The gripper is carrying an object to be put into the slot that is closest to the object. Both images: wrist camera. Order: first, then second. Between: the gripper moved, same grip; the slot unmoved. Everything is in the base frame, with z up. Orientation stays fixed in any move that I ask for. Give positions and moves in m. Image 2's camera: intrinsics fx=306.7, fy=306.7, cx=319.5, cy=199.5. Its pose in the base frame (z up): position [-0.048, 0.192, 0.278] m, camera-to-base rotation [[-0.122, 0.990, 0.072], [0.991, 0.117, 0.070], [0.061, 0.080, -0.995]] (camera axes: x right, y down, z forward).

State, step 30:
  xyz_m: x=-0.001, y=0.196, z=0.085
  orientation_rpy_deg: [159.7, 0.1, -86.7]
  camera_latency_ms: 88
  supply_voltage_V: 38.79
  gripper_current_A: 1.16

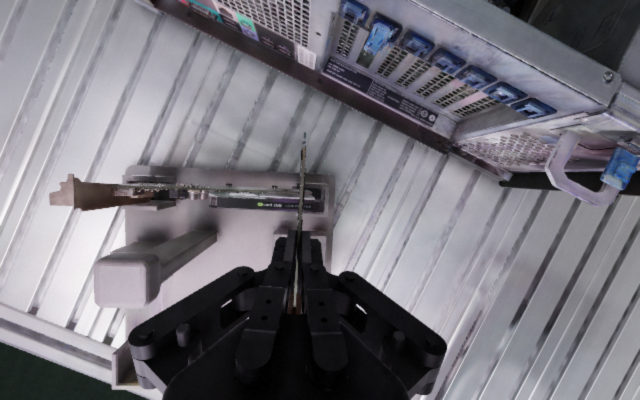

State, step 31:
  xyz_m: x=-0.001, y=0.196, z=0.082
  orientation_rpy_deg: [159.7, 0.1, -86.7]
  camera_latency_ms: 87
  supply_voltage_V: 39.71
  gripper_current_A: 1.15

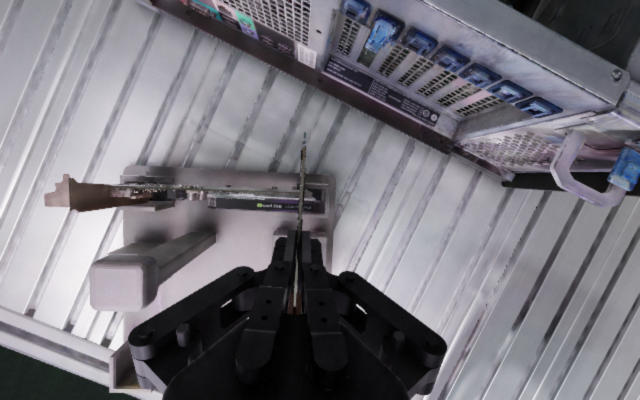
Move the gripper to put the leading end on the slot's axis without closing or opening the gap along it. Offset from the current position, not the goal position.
x=-0.001, y=0.000, z=-0.002

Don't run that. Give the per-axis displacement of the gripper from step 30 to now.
x=0.000, y=0.000, z=-0.003
